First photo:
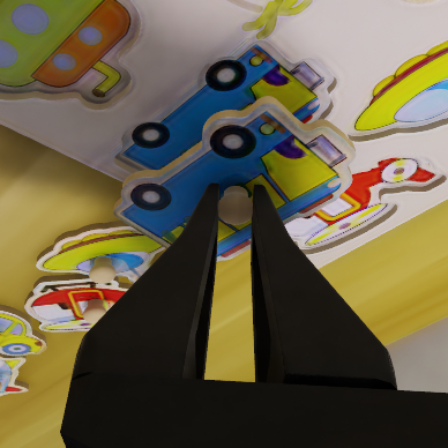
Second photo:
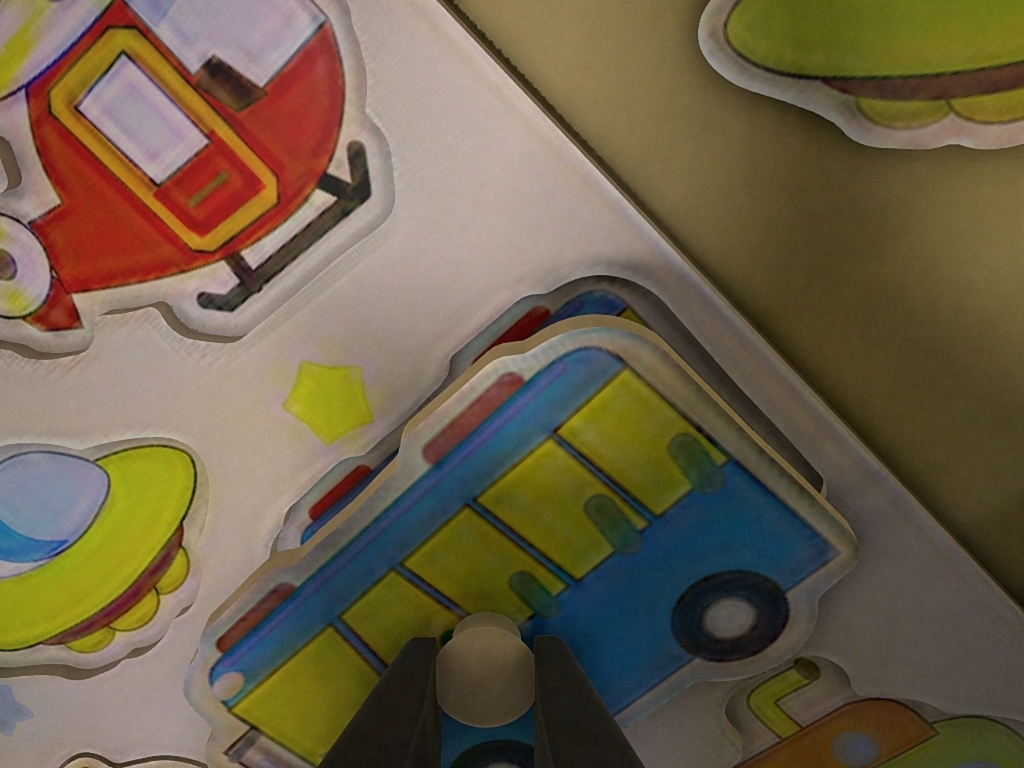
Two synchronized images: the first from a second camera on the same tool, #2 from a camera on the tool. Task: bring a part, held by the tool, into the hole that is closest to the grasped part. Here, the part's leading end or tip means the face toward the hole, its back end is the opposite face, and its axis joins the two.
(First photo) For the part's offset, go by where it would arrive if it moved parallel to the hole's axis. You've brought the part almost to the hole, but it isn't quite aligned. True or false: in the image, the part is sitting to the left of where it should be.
True
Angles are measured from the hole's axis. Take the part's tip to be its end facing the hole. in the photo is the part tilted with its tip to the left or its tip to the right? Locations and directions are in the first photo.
right
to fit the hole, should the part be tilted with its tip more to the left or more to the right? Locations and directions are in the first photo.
left
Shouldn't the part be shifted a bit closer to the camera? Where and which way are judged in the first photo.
Yes
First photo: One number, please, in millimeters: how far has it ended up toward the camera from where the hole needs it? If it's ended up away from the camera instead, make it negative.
-2.7 mm
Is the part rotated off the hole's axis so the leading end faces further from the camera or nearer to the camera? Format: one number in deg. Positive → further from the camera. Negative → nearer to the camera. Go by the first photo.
6
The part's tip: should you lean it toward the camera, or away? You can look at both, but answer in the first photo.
toward
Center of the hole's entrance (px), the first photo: [228, 127]
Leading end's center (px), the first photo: [234, 184]
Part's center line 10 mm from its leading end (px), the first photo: [234, 207]
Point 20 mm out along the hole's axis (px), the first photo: [237, 170]
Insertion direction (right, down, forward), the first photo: [-0.13, -0.71, 0.69]
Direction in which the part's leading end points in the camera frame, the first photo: [0.04, -0.65, 0.76]
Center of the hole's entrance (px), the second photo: [512, 547]
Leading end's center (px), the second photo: [491, 628]
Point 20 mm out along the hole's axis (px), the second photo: [486, 630]
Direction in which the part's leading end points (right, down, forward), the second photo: [0.00, -0.44, 0.90]
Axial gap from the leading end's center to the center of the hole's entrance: 23.5 mm
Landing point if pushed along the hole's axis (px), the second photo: [521, 530]
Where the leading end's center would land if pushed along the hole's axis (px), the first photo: [224, 134]
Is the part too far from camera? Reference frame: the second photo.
No
